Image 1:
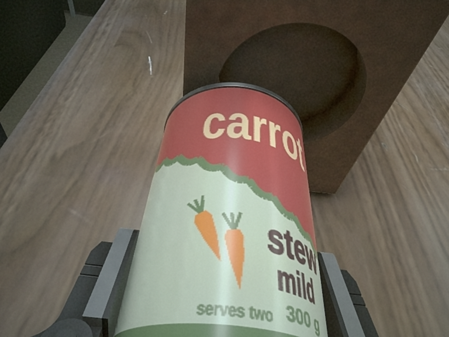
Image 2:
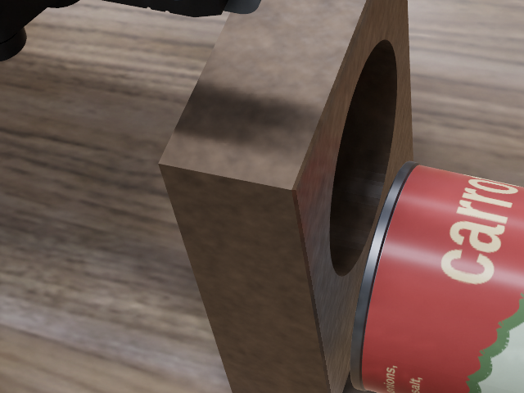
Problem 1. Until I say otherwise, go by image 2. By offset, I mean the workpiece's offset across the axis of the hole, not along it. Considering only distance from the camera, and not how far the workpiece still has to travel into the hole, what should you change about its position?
Move it closer to the camera
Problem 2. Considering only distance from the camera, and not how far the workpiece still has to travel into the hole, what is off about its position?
It is too far from the camera
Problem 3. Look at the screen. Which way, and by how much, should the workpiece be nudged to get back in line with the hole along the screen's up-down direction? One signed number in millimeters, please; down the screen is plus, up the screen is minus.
-31.0 mm
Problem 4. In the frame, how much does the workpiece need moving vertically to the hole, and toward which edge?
31.0 mm, toward the top edge
